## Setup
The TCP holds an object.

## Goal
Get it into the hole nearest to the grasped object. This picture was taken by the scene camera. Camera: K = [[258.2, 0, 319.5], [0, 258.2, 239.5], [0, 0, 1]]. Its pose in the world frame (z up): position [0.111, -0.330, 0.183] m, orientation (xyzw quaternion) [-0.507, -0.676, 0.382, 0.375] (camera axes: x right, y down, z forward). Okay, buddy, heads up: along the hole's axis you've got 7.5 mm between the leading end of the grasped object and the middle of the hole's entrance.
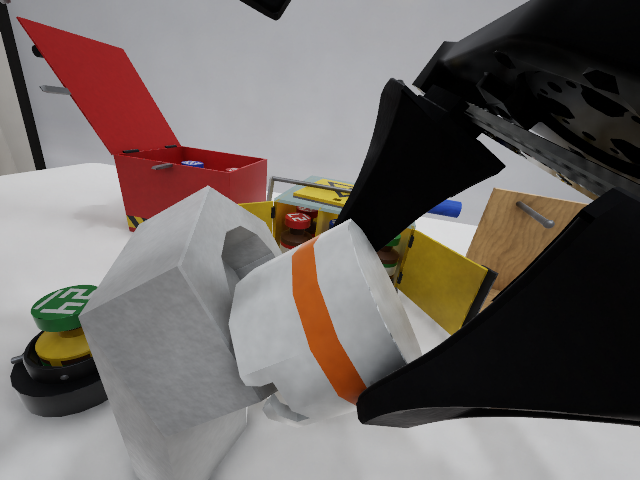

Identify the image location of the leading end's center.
(283, 337)
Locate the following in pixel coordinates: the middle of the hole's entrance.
(264, 282)
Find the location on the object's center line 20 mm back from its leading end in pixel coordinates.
(323, 320)
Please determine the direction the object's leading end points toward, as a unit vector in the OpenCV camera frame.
[-0.86, 0.44, 0.27]
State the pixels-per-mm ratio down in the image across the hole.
1.9
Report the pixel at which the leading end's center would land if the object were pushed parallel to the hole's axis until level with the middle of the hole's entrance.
(268, 343)
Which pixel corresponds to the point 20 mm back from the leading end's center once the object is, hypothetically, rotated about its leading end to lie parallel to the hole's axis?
(325, 320)
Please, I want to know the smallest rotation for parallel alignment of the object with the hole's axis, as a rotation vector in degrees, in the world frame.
[-3, -3, 4]
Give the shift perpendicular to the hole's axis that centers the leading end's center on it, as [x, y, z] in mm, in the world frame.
[-27.7, -13.8, 9.9]
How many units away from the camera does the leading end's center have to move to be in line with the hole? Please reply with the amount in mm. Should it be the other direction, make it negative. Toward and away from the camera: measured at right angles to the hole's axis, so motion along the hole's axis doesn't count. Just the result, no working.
+18.6
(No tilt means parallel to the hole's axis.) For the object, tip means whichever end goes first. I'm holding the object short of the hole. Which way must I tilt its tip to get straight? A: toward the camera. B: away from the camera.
A
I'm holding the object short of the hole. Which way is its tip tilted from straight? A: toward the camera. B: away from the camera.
B
